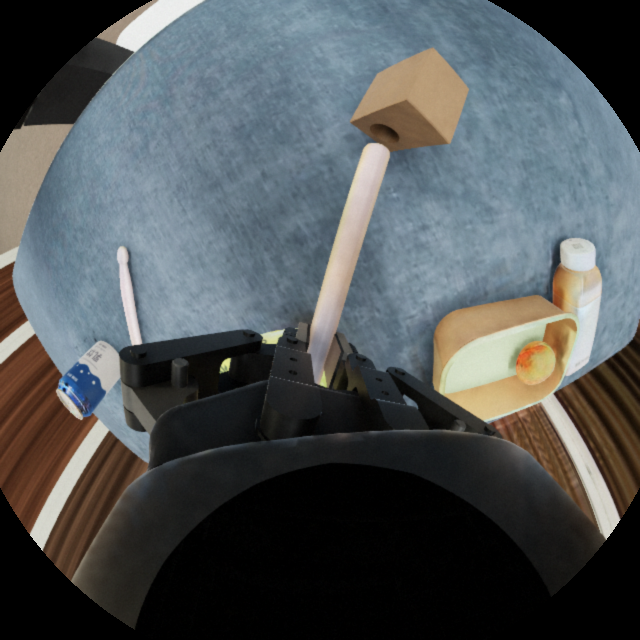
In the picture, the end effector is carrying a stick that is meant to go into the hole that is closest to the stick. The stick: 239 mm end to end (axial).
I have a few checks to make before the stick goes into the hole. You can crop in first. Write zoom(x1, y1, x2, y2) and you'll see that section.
zoom(300, 100, 450, 250)
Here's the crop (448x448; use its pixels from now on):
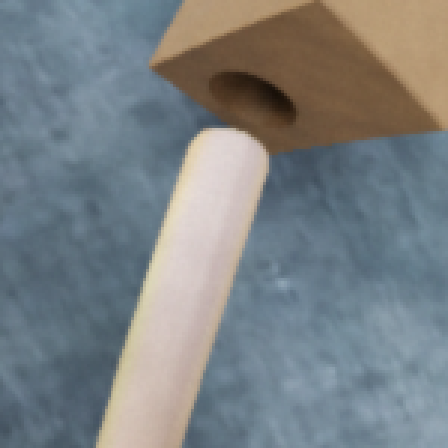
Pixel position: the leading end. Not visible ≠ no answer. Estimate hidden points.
[234, 139]
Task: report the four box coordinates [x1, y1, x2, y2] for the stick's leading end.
[200, 122, 268, 155]
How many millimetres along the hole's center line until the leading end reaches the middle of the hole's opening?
8.2 mm
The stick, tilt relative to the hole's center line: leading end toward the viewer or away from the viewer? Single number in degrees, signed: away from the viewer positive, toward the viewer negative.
-4
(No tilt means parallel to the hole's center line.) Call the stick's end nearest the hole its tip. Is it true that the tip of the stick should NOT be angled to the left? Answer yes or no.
yes
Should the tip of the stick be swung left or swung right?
It should be swung right.
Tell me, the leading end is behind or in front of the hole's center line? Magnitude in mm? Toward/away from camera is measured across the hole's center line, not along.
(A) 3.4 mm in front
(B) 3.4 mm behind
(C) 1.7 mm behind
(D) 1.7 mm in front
B
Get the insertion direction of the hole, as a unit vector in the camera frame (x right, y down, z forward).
[0.40, -0.88, -0.23]
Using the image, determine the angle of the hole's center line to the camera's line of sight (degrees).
58 deg
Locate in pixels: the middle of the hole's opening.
[252, 100]
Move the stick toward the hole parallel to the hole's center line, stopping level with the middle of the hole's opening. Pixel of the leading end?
[249, 108]
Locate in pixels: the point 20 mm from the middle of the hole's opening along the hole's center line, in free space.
[214, 180]
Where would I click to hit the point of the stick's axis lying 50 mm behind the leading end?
[162, 379]
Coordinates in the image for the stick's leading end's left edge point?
[201, 128]
